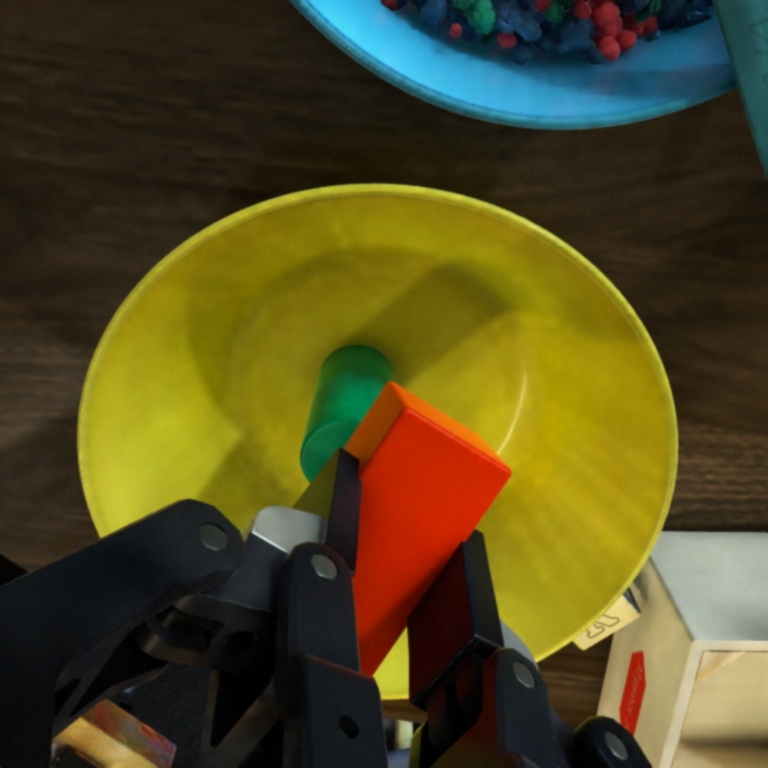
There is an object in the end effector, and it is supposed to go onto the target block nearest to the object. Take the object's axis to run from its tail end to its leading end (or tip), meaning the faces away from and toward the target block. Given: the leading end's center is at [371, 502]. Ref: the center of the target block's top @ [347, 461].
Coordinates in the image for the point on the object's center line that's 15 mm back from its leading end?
[378, 526]

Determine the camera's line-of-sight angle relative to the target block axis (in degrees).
32

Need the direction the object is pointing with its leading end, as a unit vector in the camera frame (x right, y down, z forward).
[-0.12, -0.21, 0.97]

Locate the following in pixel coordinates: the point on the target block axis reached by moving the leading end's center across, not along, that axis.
[342, 510]

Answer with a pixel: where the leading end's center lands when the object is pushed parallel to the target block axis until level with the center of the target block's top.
[373, 454]

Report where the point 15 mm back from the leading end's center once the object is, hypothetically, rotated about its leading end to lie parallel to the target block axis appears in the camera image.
[369, 539]

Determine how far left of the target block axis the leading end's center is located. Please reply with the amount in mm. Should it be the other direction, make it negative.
-7

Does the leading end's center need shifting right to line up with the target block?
no

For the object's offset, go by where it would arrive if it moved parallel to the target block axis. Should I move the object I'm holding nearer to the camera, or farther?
I should move it farther.

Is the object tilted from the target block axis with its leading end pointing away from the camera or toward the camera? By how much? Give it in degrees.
13° away

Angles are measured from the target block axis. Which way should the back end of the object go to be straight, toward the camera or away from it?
Away from the camera, by 13°.
